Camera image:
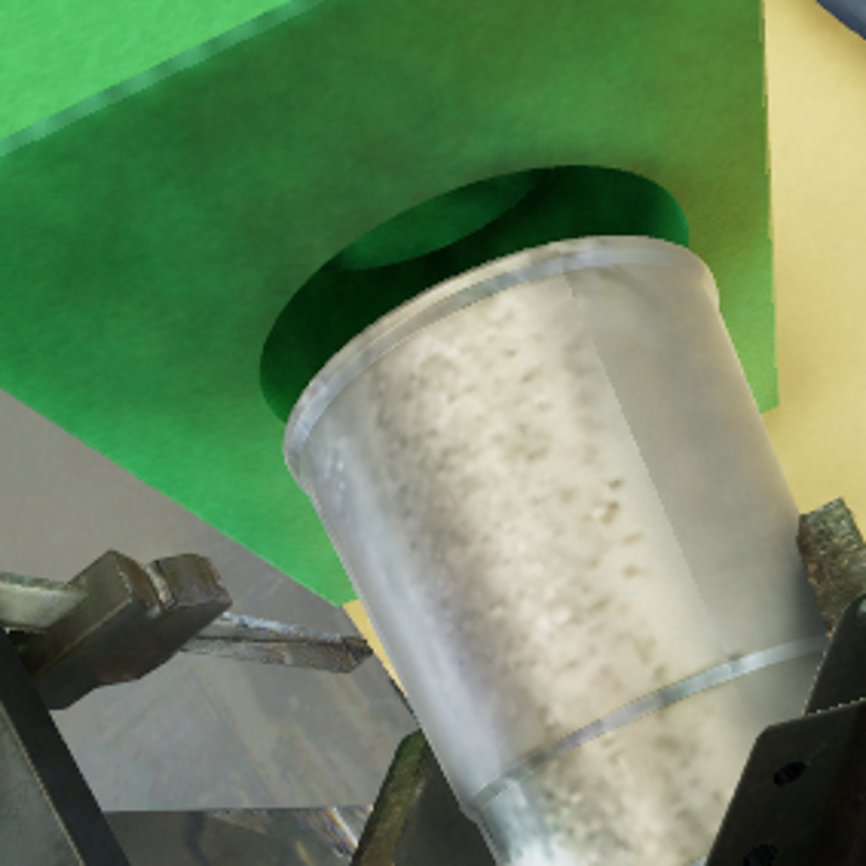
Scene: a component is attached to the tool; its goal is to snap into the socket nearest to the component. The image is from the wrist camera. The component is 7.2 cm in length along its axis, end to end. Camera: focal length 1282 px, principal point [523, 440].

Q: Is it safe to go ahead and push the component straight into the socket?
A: Not yet. Shift the component 5 mm away from the camera. Then slide it straight in.
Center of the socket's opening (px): [482, 323]
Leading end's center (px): [504, 380]
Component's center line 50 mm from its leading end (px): [653, 708]
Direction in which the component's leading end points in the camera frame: [-0.38, -0.85, 0.37]
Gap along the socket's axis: 12 mm
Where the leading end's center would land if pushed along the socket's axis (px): [473, 310]
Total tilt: 1.4 degrees
